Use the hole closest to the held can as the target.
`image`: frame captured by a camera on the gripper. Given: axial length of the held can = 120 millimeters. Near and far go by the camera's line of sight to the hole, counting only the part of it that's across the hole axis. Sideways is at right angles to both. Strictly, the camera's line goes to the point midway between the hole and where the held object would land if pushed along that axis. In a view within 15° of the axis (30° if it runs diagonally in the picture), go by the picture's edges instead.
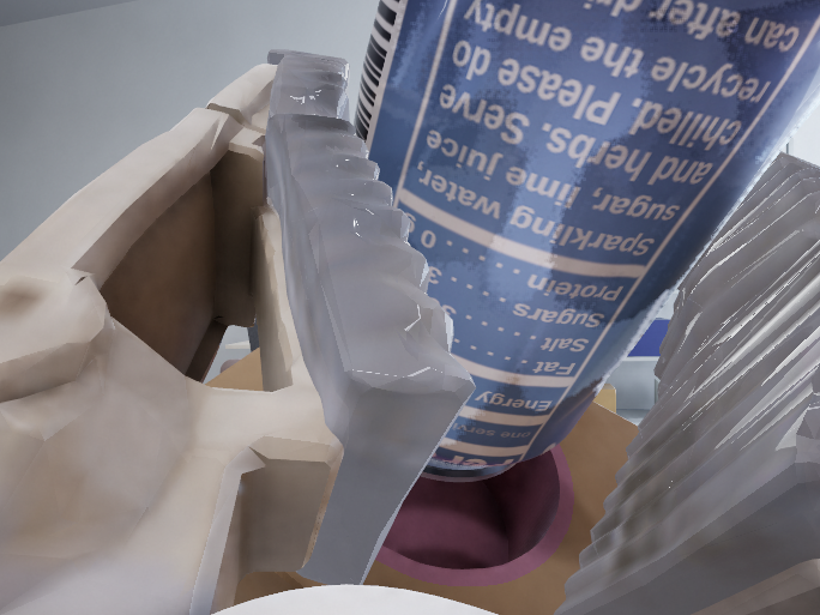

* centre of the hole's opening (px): (434,442)
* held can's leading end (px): (430,391)
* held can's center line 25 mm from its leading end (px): (462,316)
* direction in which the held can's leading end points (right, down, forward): [-0.23, 0.75, 0.62]
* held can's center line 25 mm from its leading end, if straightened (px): (461,315)
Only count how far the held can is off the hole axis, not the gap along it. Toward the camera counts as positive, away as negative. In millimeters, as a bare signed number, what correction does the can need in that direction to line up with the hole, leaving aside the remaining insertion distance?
2.9
